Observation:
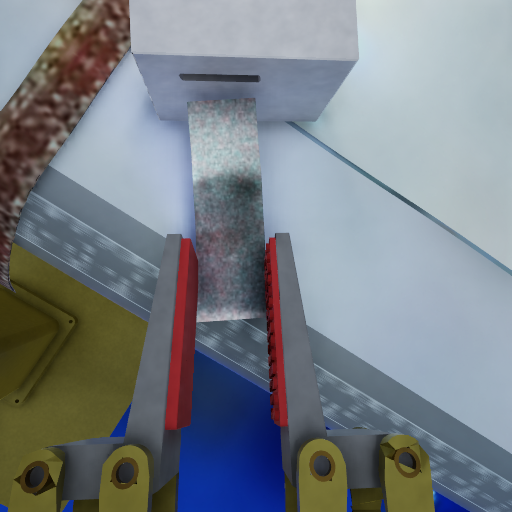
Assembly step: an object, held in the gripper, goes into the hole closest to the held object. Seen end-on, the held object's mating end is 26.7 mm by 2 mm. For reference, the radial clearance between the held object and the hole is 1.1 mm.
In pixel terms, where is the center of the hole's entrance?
(220, 78)

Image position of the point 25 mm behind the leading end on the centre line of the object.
(224, 163)

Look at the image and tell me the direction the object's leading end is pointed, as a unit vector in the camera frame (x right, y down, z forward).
[-0.05, -1.00, 0.02]

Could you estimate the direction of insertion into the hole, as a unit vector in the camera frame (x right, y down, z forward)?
[-0.05, -1.00, 0.02]

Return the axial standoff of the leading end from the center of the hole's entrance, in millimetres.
2.9

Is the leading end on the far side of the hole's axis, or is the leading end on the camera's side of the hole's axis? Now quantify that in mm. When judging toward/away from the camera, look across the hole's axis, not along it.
9.2 mm to the far side

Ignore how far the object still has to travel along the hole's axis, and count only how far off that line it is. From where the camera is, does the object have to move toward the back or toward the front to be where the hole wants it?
front

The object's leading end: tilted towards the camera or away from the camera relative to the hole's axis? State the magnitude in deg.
0 degrees

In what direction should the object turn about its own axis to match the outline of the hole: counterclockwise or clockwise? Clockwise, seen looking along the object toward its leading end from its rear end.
clockwise

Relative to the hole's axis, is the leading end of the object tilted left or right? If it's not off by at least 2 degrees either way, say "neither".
neither

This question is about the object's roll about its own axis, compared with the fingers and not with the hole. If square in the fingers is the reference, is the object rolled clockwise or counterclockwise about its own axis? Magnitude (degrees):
1 degree counterclockwise
